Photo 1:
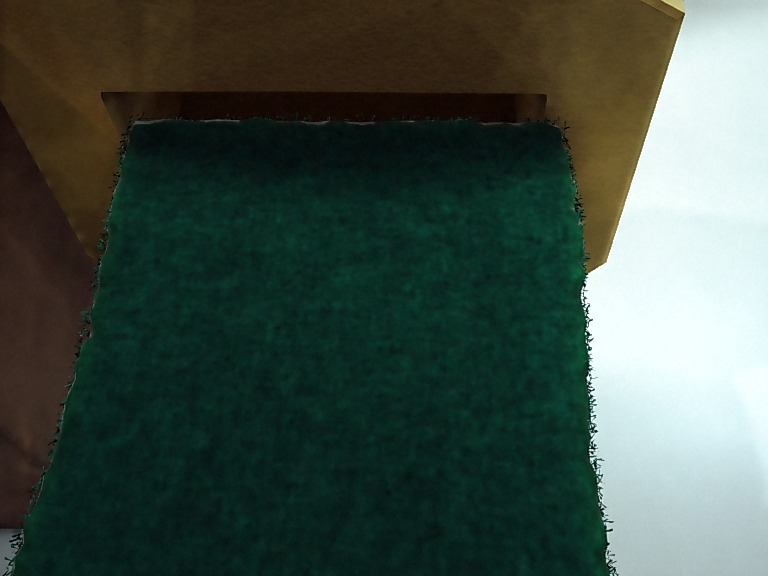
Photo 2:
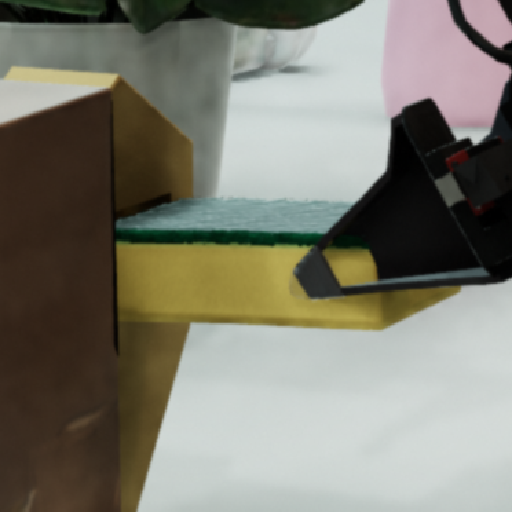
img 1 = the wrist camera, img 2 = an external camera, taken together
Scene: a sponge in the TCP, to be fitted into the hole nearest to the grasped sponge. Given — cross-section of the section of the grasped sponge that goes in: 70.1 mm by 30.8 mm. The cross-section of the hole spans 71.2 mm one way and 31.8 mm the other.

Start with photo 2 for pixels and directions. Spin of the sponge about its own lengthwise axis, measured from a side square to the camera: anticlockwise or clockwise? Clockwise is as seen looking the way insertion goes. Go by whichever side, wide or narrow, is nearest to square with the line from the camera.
Anticlockwise
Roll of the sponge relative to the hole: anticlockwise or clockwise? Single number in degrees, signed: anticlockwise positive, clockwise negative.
-1
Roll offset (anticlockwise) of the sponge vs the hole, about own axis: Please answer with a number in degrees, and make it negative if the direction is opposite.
-1
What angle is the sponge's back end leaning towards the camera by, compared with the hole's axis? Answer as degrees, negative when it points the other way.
0
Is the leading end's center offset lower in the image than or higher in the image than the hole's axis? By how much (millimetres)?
0.9 mm higher
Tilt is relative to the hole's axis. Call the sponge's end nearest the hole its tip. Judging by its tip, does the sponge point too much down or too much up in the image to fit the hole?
down
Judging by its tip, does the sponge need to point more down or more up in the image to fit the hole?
up
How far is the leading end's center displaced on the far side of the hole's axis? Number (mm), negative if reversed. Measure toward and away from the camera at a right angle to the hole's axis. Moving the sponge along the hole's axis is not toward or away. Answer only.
3.8
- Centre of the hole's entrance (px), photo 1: (328, 159)
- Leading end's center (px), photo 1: (350, 176)
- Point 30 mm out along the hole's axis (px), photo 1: (313, 306)
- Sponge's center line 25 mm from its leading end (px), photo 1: (341, 294)
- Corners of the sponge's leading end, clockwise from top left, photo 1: (128, 107), (566, 109), (541, 236), (169, 232)
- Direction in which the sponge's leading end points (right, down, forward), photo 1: [0.03, -0.80, 0.60]
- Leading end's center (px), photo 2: (137, 255)
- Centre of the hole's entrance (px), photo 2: (121, 256)
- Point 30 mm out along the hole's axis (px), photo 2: (202, 264)
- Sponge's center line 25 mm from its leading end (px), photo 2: (204, 257)
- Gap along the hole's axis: 3.7 mm
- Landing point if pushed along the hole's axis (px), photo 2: (127, 254)
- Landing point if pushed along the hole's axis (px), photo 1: (351, 159)
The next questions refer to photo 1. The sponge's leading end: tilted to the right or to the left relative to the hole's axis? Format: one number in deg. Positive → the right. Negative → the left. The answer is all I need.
0
